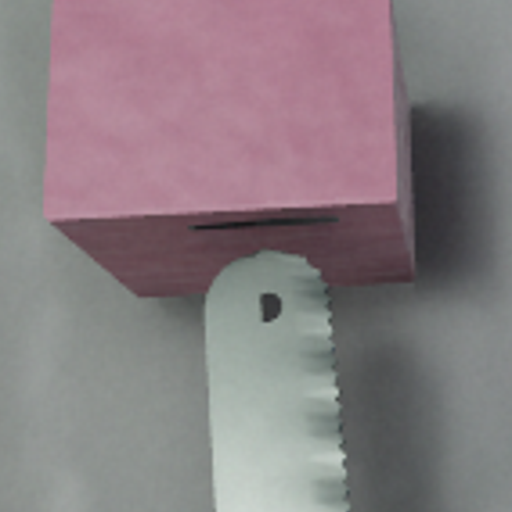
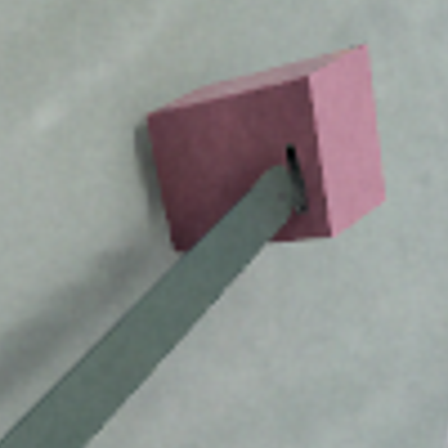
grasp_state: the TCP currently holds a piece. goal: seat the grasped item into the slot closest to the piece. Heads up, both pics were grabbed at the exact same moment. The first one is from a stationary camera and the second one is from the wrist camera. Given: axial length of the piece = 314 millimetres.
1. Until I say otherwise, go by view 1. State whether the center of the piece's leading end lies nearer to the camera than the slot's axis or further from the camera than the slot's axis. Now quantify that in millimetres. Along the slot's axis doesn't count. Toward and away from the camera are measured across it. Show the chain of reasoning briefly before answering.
View 1: leading end at (263, 250), slot at (263, 222)
View 2: leading end at (290, 183), slot at (297, 178)
Let g be the gap along the axis, d the offset away from view 1's camera, and s the offset to the right in view 1
s ≈ 0.0 mm
In view 1 it looks 2.6 mm out along the axis: 0.96 g + 0.27 d = 2.6
In view 2 it looks 1.3 mm out along the axis: 0.5 g + 0.71 d + 0.49 s = 1.3
Solving: g = 2.7 mm, d = -0.1 mm
=> nearer, 0.1 mm
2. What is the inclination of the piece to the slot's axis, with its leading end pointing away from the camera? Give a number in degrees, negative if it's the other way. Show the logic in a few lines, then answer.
If it were straight, the piece would be seen about 76° from end-on
It's seen about 68° from end-on
Its rear end leans 76 - 68 = 8° nearer to the camera, so its leading end points further from the camera
=> +8
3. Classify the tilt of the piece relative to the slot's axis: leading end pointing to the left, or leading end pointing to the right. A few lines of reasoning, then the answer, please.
Leading end at (263, 250)
10 mm back along its center line: (271, 349)
If it were straight, that would be at (264, 353)
The difference has a component of 7.3 px to the right
At about 11.05 px/mm, that's 7.3 / 11.05 = 0.7 mm
Its rear end leans asin(0.7 / 10) = 4° that way, so its leading end points to the left
=> left
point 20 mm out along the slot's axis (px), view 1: (264, 432)
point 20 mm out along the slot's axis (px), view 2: (243, 213)
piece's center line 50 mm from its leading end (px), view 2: (181, 299)
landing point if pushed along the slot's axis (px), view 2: (297, 178)
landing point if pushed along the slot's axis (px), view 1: (263, 222)
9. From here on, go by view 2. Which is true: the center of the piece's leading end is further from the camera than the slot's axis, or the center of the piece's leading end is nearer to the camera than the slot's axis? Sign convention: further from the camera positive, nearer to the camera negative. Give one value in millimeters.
0.0
